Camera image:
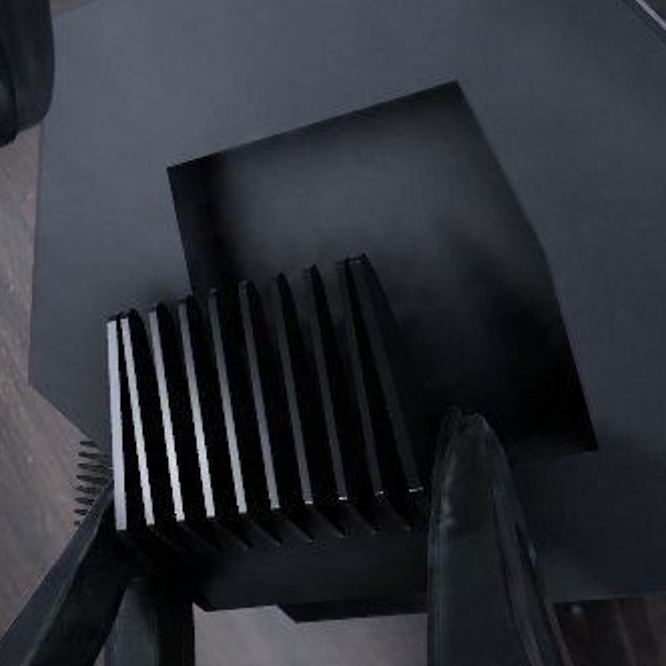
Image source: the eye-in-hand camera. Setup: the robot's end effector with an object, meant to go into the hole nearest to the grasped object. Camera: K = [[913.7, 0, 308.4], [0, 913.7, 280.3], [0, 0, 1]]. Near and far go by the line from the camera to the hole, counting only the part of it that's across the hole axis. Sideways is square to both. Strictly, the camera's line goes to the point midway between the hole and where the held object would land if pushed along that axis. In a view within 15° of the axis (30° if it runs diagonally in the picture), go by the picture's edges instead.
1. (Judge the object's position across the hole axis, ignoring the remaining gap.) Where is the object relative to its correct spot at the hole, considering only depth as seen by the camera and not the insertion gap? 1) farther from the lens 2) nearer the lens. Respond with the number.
1
